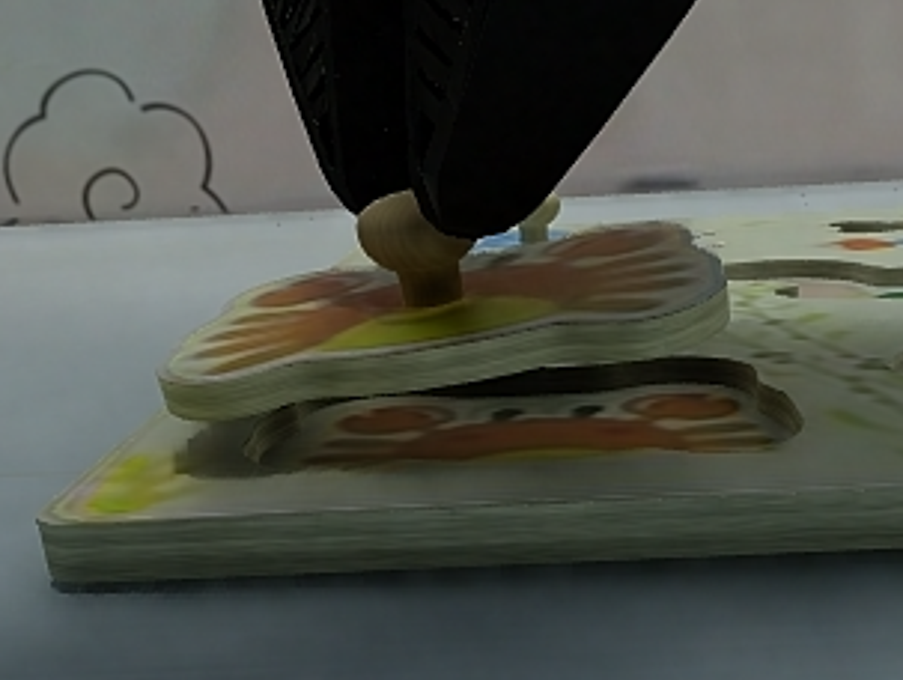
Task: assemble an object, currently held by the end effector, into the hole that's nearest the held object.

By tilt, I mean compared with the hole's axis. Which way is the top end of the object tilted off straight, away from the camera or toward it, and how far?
Toward the camera, 4 degrees
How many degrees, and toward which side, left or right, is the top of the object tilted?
6 degrees, left
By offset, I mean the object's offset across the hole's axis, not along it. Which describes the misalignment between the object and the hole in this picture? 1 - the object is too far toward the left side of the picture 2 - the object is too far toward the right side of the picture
1
